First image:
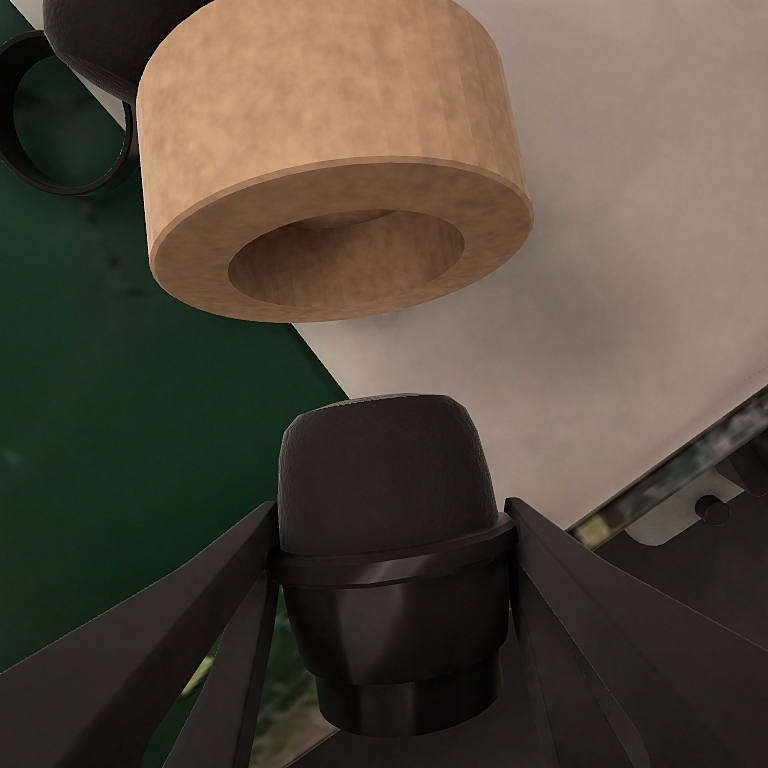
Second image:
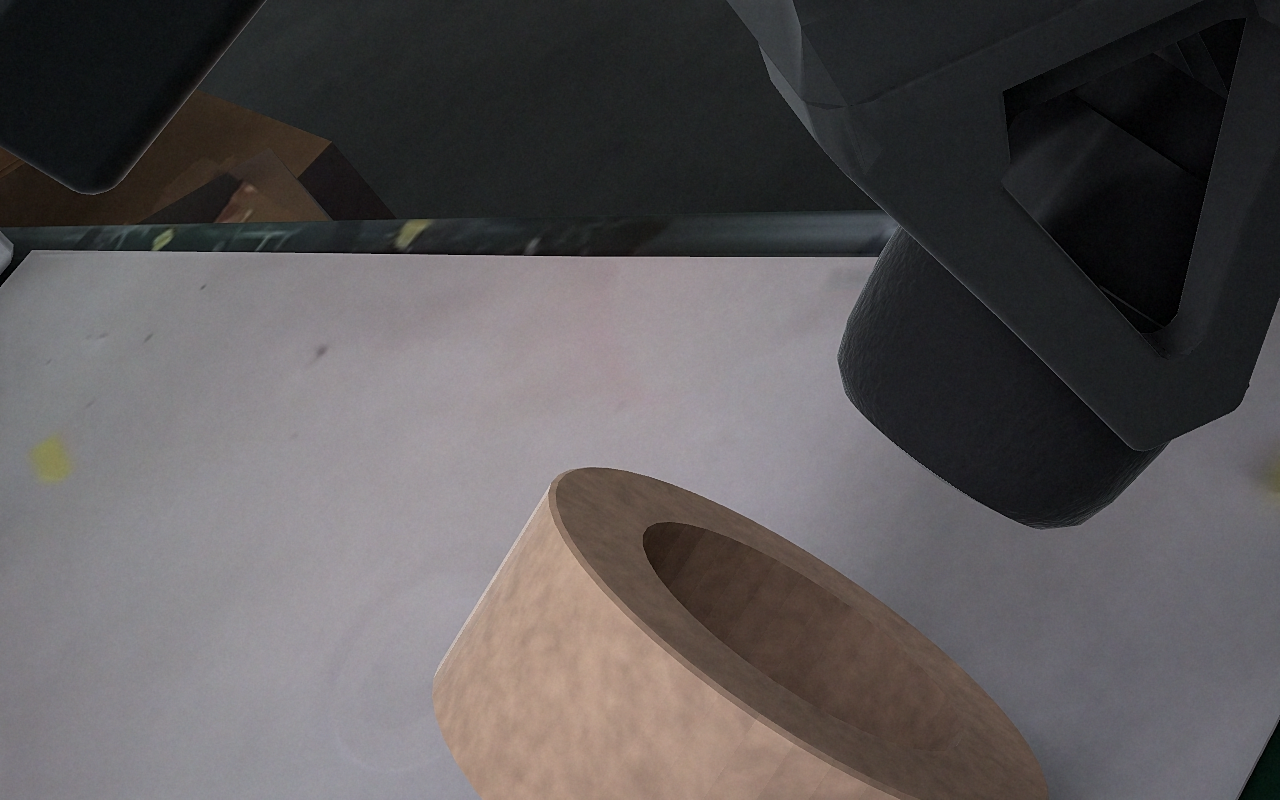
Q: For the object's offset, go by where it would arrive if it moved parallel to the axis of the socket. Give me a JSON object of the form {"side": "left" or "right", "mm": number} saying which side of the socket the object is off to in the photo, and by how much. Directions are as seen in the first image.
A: {"side": "right", "mm": 0.9}
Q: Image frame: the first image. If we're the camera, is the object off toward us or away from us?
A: away from us
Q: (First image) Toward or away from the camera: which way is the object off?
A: Away from the camera
